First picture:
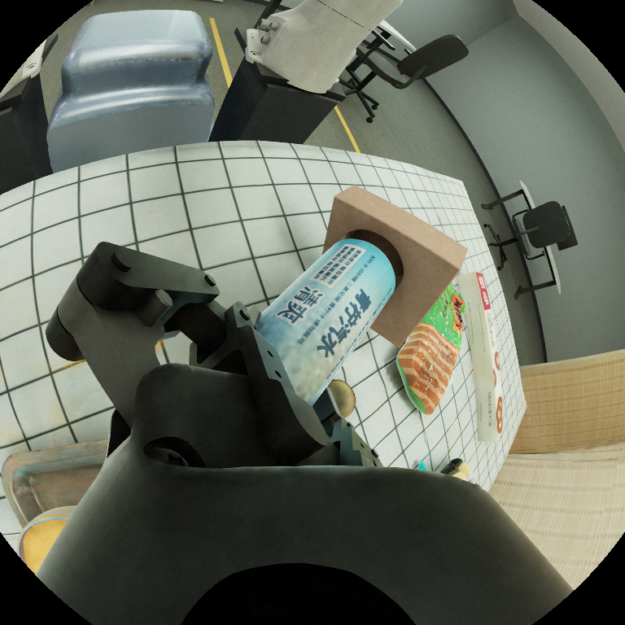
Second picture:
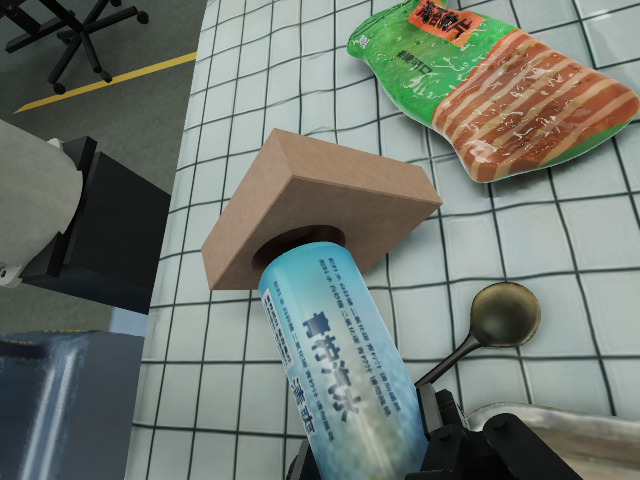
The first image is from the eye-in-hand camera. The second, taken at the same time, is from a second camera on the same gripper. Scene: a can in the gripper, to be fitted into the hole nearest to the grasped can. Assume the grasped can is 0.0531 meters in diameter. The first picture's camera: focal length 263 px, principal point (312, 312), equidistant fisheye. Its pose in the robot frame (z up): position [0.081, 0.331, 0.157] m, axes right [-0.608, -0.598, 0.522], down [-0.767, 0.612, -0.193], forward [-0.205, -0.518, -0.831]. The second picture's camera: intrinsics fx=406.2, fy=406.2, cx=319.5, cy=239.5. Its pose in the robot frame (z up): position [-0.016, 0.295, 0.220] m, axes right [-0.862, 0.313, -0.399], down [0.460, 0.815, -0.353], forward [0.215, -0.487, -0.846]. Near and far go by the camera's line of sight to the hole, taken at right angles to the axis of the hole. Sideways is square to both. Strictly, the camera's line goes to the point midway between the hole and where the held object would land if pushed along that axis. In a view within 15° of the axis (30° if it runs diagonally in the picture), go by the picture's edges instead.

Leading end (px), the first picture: (364, 268)
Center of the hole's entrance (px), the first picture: (369, 263)
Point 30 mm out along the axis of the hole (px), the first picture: (348, 285)
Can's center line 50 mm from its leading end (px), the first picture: (324, 314)
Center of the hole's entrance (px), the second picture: (299, 254)
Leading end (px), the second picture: (302, 266)
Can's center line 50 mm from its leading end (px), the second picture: (337, 352)
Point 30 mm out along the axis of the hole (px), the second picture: (316, 302)
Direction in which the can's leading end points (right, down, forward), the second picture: [-0.36, -0.80, 0.47]
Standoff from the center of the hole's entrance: 7.9 mm
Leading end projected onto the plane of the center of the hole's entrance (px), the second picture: (298, 254)
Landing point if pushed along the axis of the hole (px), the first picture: (369, 262)
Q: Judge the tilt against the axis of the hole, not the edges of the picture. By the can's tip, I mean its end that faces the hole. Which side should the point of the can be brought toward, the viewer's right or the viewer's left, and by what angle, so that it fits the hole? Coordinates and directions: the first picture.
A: The viewer's right, 2°
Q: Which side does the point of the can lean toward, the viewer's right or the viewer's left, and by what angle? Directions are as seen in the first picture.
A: The viewer's left, 2°
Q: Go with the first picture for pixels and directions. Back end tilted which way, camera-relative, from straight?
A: Away from the camera.
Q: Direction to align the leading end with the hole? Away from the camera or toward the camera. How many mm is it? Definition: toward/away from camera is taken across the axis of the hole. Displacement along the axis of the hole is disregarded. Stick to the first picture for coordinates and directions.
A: Away, 0.6 mm
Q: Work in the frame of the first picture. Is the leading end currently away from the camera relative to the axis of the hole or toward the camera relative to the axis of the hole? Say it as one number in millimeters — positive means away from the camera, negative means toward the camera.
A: -0.6
